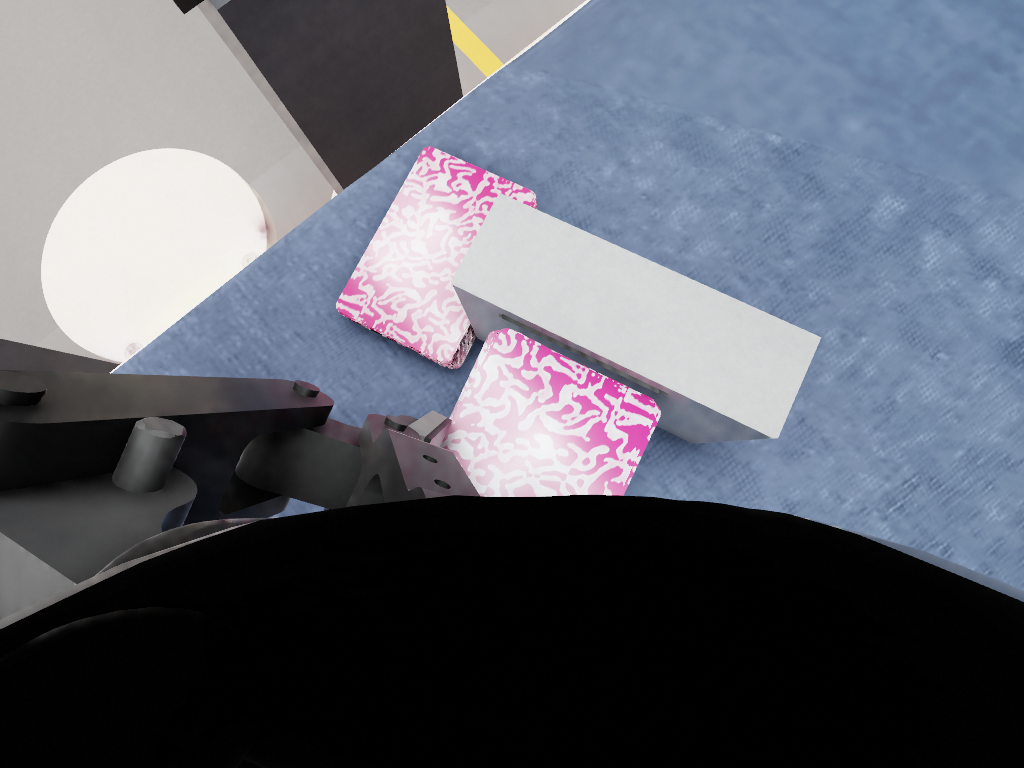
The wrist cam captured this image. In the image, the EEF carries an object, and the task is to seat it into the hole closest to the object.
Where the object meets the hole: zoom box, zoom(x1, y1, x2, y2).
zoom(420, 200, 780, 560)
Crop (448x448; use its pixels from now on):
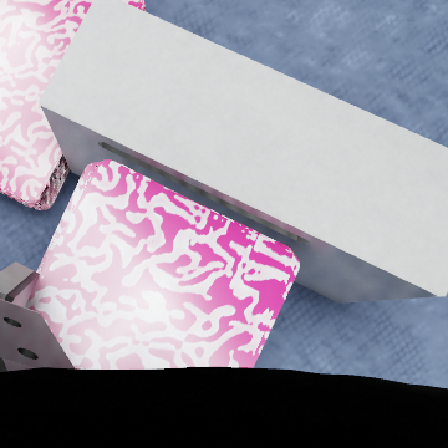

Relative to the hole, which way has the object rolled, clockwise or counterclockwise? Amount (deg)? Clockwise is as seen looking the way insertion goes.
clockwise, 7°

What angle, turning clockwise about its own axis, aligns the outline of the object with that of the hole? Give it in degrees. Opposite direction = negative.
-7

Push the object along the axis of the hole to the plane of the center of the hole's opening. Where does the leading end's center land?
[202, 193]

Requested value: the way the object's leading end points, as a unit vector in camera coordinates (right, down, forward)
[0.43, -0.89, 0.13]

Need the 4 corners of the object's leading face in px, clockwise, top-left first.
[101, 154], [296, 248], [289, 249], [101, 158]

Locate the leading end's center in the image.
[197, 203]

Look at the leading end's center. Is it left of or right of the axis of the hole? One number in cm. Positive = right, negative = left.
0.05

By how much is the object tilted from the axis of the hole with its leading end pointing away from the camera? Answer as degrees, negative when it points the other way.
1

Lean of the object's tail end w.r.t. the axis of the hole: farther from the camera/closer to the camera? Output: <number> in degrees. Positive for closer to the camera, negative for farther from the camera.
1

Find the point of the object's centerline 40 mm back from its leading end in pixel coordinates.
[132, 343]

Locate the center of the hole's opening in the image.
[201, 192]

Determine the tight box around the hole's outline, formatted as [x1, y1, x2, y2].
[96, 142, 313, 244]

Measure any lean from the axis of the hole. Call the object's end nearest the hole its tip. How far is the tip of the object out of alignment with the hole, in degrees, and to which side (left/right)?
2 degrees, left
